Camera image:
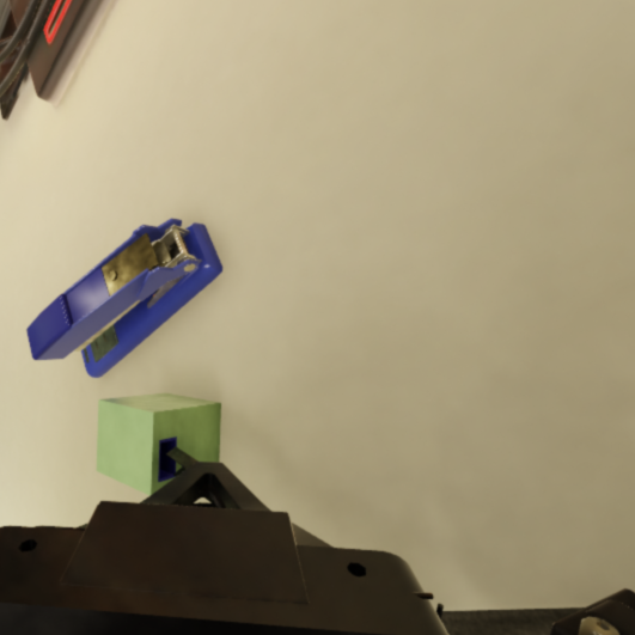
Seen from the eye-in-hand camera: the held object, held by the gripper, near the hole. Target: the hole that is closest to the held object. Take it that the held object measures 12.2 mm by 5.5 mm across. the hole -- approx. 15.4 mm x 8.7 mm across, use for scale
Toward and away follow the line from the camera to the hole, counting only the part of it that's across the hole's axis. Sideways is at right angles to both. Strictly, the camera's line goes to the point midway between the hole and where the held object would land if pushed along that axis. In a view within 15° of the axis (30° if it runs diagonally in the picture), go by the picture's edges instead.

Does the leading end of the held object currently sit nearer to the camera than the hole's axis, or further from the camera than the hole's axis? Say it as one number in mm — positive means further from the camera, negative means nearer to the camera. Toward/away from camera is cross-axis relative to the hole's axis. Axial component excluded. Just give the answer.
+0.3

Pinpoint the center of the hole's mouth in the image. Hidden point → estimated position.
(167, 459)

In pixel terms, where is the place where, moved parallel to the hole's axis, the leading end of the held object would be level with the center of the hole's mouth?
(168, 458)

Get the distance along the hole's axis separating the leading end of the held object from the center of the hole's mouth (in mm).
4.0 mm

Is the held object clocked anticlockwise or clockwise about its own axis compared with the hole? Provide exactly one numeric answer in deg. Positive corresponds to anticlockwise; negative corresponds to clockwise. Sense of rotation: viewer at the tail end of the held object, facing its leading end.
+29

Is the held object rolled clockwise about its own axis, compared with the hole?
no

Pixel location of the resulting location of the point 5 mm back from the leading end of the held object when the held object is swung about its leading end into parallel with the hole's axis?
(182, 463)

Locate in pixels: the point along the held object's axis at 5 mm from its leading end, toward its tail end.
(181, 465)

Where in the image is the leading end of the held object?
(174, 460)

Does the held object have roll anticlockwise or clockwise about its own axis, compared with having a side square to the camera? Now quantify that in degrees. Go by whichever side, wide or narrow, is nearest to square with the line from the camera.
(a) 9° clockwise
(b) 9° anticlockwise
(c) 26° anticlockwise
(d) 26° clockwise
d

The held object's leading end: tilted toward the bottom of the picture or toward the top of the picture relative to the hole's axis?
up
